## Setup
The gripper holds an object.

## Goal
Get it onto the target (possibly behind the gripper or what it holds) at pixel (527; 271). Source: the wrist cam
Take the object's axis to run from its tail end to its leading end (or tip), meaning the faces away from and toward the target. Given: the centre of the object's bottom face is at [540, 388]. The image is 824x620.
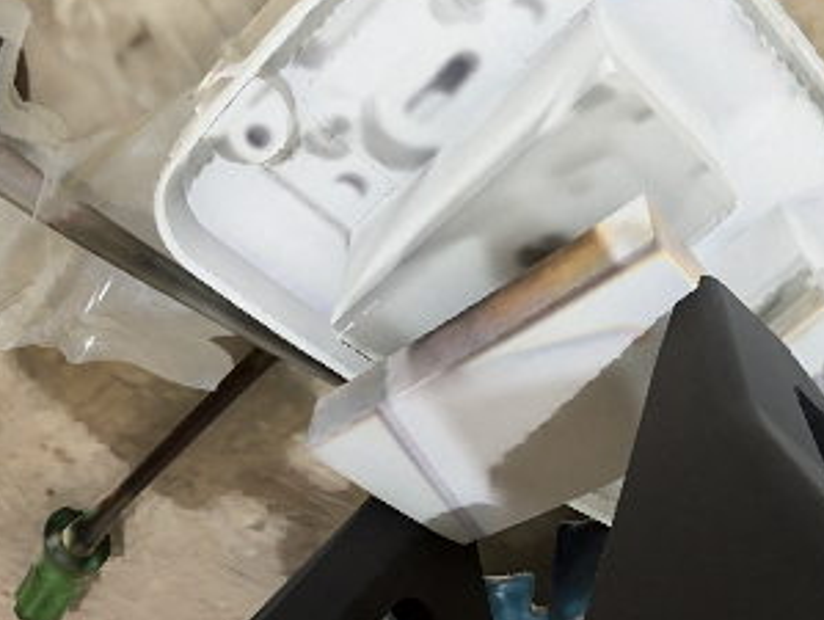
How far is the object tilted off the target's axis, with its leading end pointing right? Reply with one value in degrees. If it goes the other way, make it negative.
6

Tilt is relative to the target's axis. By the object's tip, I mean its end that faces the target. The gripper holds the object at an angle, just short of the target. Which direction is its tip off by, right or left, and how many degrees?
Right, 6 degrees

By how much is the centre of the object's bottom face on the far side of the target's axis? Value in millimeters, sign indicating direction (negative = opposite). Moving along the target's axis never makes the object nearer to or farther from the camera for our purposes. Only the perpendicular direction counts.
10

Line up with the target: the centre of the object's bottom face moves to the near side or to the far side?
near side

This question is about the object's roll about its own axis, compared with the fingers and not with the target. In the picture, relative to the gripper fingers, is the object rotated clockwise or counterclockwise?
It's rotated clockwise.

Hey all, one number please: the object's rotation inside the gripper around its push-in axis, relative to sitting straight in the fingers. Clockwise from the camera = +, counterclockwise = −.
6°

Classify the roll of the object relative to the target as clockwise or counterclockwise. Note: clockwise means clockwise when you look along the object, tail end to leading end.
clockwise

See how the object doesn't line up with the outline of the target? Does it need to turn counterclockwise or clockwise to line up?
counterclockwise

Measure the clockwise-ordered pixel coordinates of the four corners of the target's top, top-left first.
[322, 330], [613, 66], [744, 202], [463, 422]

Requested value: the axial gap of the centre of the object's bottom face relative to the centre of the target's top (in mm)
9 mm

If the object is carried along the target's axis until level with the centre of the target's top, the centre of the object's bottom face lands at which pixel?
[533, 336]

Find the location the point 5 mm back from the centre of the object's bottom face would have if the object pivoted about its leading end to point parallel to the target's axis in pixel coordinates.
[545, 420]
